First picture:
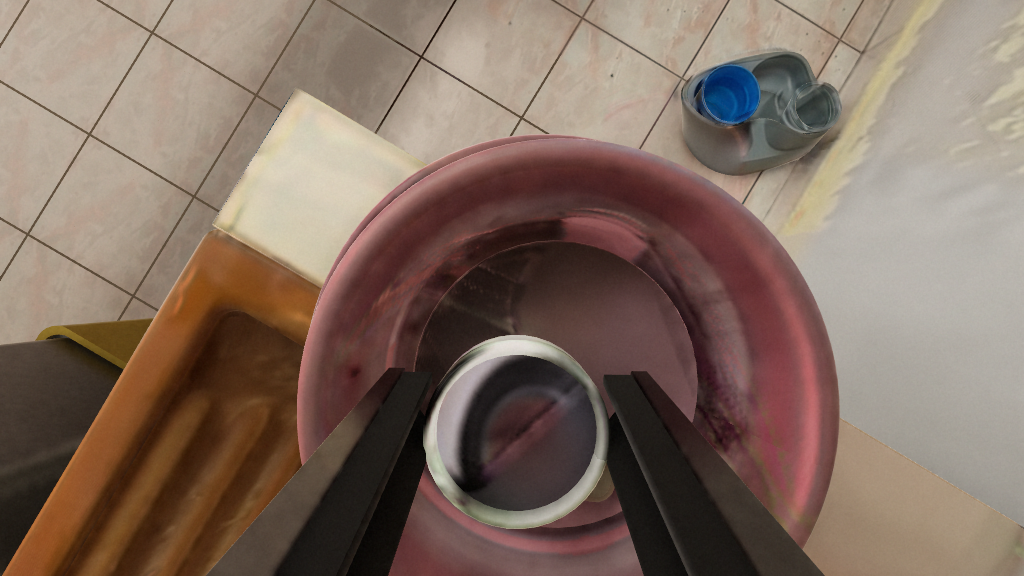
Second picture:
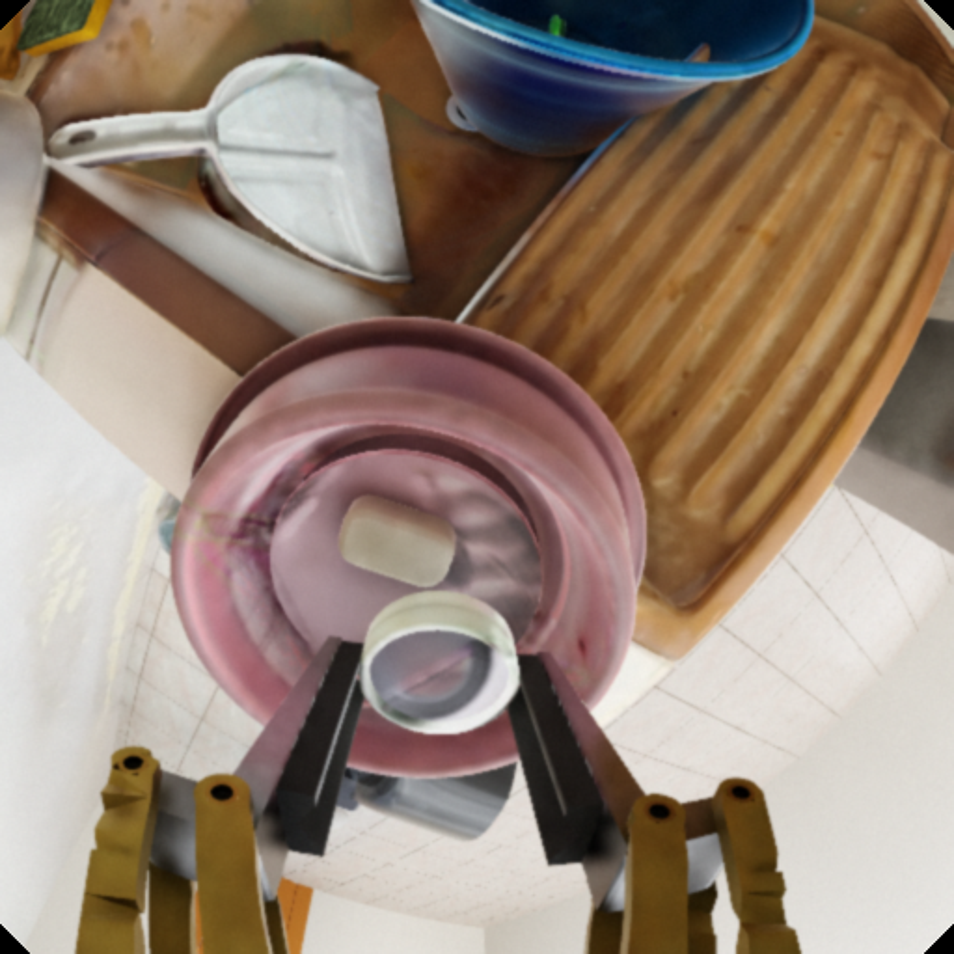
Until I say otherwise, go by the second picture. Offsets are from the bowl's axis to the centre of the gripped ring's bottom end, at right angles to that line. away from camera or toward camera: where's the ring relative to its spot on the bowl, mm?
toward camera, 4 mm

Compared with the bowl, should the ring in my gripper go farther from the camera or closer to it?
It should go farther from the camera.

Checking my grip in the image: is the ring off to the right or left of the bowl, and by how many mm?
Right, 16 mm
